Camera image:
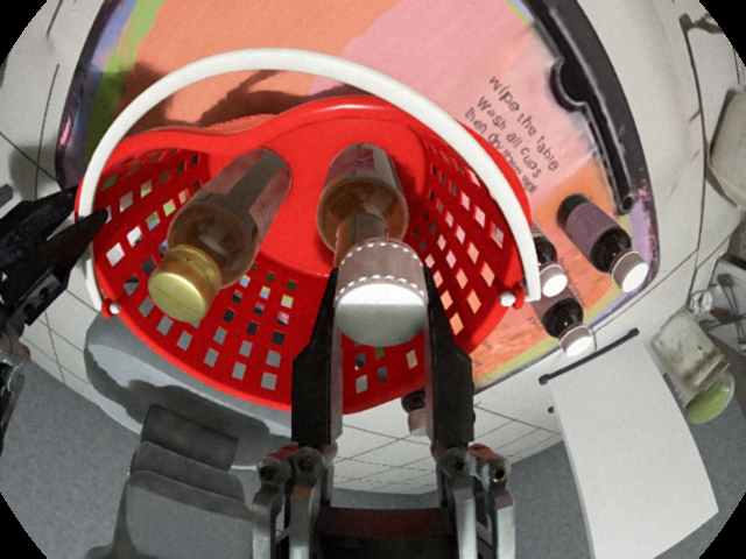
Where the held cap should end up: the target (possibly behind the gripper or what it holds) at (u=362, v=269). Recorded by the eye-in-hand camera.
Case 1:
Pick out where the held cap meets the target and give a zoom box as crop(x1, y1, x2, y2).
crop(330, 200, 470, 340)
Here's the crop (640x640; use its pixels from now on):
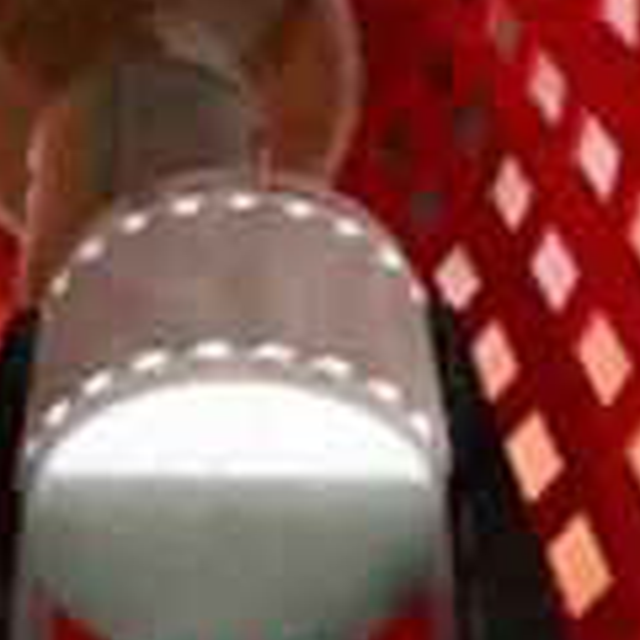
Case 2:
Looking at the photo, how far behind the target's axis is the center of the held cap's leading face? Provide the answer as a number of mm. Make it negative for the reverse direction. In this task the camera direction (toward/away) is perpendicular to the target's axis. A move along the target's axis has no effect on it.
-3.3
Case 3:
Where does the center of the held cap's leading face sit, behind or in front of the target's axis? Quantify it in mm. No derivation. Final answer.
In front, 3.3 mm
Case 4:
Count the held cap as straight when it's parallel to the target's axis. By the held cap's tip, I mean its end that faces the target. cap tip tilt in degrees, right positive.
3
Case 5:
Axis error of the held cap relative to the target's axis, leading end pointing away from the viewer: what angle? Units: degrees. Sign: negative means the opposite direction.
0
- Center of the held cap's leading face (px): [236, 320]
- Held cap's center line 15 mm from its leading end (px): [235, 442]
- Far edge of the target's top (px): [158, 415]
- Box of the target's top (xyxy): [18, 202, 283, 413]
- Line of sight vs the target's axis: 38°
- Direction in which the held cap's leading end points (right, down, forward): [0.03, -0.64, 0.77]
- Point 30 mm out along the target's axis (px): [154, 570]
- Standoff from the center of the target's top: 5.6 mm
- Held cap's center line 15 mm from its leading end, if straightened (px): [247, 443]
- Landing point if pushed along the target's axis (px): [232, 280]
